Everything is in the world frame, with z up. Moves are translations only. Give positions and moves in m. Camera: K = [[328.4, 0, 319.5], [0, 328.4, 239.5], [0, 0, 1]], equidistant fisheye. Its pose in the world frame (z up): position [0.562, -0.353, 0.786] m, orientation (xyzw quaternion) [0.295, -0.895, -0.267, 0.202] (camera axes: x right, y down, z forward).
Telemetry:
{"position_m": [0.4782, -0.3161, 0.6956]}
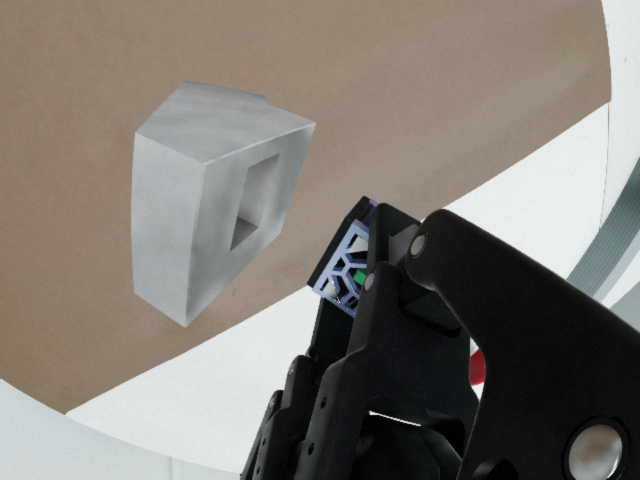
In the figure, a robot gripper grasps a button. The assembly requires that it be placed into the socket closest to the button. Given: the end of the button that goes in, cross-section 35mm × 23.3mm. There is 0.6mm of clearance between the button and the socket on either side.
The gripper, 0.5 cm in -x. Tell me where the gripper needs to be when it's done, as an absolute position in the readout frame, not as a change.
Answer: [0.4732, -0.3161, 0.6956]
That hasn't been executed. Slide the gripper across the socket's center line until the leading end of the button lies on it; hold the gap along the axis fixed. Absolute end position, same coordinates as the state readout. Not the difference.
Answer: [0.4807, -0.3172, 0.6986]
